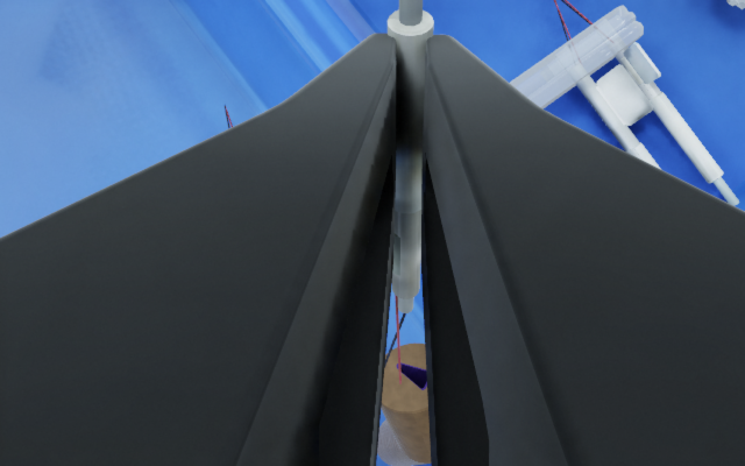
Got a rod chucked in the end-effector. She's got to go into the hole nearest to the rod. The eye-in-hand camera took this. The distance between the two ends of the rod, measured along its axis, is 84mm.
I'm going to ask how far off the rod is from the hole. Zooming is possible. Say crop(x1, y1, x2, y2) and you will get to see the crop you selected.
crop(280, 196, 550, 466)
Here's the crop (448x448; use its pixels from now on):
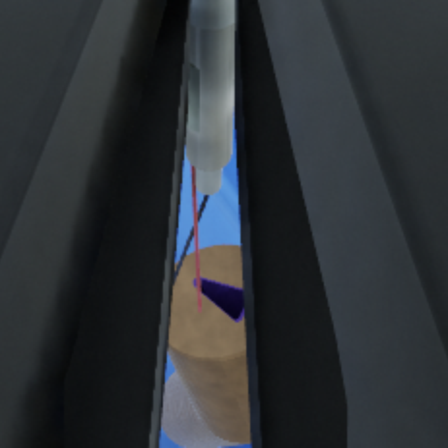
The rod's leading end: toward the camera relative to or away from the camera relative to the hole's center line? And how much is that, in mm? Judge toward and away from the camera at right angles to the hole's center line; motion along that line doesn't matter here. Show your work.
Leading end at (183, 304), hole at (217, 299)
Gap along the axis ≈ 9.8 mm
Pushed straight in, it lands at (203, 350)
Its miss has a component of 41.7 px toward the camera
Scale that way ≈ 7.17 px/mm
Offset = 41.7 / 7.17 = 5.8 mm
Answer: Toward, 5.8 mm
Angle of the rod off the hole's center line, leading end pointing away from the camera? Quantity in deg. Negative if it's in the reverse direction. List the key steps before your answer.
Leading end at (183, 304)
20 mm back along its center line: (182, 203)
If it were straight, that would be at (137, 197)
The difference has a component of 19.4 px toward the camera
At about 7.74 px/mm, that's 19.4 / 7.74 = 2.5 mm
Its tail end leans asin(2.5 / 20) = 7° that way, so its leading end points away from the camera
Answer: +7
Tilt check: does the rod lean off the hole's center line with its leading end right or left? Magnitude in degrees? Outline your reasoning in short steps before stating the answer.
Leading end at (183, 304)
20 mm back along its center line: (182, 203)
If it were straight, that would be at (137, 197)
The difference has a component of 39.6 px right
At about 10.04 px/mm, that's 39.6 / 10.04 = 3.9 mm
Its tail end leans asin(3.9 / 20) = 11° that way, so its leading end points left
Answer: Left, 11 deg
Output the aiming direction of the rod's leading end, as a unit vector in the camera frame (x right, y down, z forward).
[0.02, 0.64, 0.77]
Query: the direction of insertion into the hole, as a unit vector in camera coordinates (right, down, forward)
[0.25, 0.67, 0.70]
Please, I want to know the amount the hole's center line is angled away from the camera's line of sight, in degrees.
35 deg
